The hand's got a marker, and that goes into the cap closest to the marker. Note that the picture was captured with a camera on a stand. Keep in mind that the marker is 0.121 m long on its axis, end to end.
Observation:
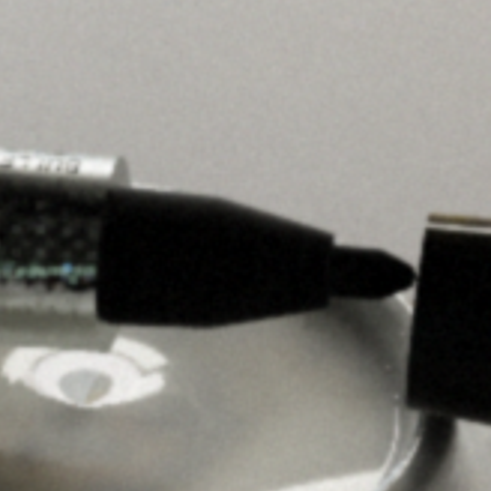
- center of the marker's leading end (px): [417, 277]
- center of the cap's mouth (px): [418, 311]
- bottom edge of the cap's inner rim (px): [408, 397]
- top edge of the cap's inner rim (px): [428, 225]
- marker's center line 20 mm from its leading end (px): [162, 258]
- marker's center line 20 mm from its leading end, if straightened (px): [162, 247]
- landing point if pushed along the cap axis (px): [420, 277]

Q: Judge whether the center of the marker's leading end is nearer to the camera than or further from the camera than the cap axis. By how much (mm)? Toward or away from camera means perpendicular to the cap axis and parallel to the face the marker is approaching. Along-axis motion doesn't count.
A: Unclear from this view: probably between 17.0 mm nearer and 3.0 mm further. I'd look again from closer, or from another side.

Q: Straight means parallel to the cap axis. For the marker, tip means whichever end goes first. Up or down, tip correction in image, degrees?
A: Down 2°

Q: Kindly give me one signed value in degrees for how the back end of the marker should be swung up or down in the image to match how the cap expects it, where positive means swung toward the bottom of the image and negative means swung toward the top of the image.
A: -2°

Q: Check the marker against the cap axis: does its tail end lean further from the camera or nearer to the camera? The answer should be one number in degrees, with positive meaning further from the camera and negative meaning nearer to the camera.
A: 2
